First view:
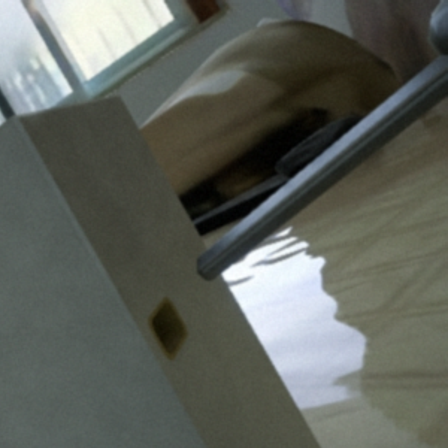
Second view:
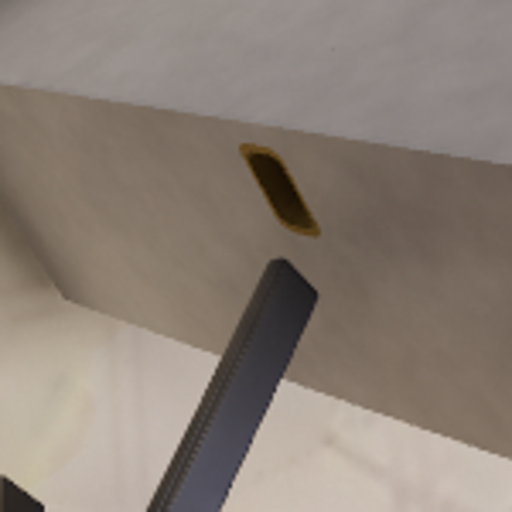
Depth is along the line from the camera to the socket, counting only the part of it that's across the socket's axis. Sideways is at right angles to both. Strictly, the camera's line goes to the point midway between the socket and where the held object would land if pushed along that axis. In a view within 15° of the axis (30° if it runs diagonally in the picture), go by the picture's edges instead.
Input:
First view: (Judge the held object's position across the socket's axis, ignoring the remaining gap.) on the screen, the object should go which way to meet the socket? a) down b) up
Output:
a
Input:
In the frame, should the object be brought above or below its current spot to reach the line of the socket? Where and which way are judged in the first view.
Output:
Below
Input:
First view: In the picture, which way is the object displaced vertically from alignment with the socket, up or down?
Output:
Up
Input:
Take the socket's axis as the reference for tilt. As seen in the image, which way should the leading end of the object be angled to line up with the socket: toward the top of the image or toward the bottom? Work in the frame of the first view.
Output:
top
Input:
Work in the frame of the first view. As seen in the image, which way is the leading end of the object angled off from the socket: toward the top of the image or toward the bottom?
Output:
bottom
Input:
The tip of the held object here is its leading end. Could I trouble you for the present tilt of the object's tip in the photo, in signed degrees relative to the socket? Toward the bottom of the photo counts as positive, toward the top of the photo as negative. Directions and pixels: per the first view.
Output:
+20°
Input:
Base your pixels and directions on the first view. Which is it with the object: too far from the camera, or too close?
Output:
Too far from the camera, 3.8 mm.
